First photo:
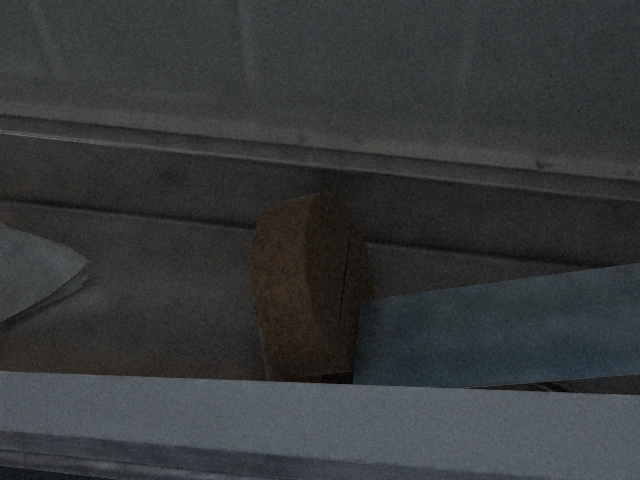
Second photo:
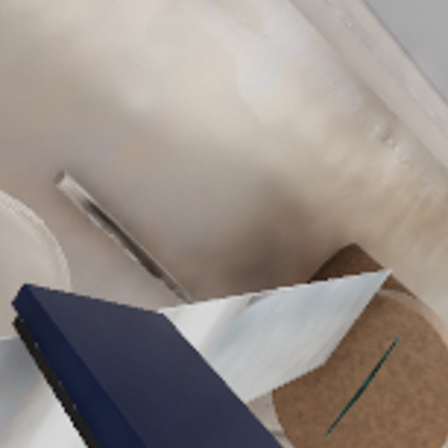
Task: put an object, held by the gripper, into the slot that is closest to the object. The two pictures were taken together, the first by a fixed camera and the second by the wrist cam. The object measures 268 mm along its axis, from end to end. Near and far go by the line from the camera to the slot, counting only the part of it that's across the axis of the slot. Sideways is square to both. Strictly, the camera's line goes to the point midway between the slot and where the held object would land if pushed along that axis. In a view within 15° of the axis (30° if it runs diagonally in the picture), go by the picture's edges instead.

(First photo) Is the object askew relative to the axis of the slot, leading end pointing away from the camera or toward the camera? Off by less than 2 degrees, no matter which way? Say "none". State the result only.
none

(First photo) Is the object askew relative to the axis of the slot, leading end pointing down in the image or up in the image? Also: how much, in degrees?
up, 1 degree

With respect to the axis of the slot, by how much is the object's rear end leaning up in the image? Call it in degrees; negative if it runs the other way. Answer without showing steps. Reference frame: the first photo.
-1

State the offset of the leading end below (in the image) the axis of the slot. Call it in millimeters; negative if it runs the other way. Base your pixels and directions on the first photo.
+30.2

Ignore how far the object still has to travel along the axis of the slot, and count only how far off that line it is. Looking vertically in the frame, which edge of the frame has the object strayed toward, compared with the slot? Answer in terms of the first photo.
The bottom edge

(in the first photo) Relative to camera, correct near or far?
Near

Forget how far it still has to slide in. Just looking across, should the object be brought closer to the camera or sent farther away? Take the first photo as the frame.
closer
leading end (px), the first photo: (356, 346)
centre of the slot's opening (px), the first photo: (344, 279)
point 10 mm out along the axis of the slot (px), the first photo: (365, 276)
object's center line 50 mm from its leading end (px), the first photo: (467, 334)
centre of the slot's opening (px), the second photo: (361, 389)
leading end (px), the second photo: (357, 317)
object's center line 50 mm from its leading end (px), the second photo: (320, 330)
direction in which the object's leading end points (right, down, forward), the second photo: [0.29, -0.02, 0.96]
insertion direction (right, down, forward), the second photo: [0.27, -0.04, 0.96]
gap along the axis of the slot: 0.4 mm
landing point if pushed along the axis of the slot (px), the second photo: (357, 317)
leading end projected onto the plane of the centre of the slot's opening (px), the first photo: (355, 346)
